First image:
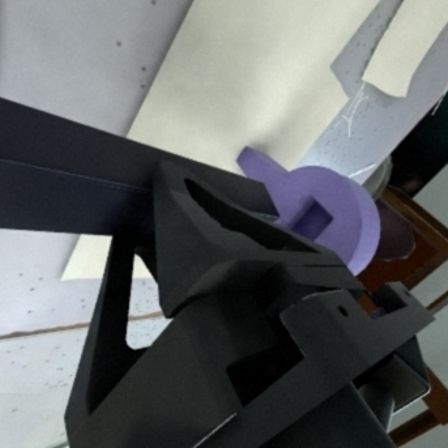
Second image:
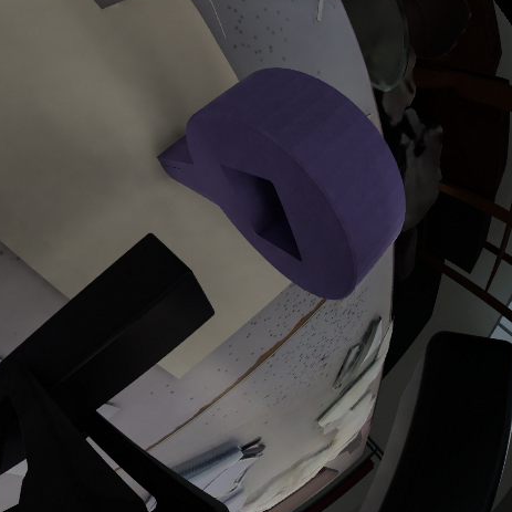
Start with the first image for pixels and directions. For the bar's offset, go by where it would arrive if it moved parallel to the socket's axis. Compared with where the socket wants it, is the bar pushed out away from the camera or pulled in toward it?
Pushed out
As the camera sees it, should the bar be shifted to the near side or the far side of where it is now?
the near side
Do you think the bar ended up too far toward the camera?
No
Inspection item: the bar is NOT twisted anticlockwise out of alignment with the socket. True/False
True
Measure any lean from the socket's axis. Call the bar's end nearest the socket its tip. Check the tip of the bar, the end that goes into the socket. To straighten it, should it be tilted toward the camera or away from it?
Toward the camera
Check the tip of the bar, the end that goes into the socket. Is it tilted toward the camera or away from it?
Away from it
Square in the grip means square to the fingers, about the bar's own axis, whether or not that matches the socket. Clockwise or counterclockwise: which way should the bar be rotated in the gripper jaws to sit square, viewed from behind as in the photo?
Counterclockwise
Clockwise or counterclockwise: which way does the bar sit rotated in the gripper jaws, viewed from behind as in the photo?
Clockwise
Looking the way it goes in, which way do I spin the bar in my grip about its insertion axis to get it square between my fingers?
Counterclockwise
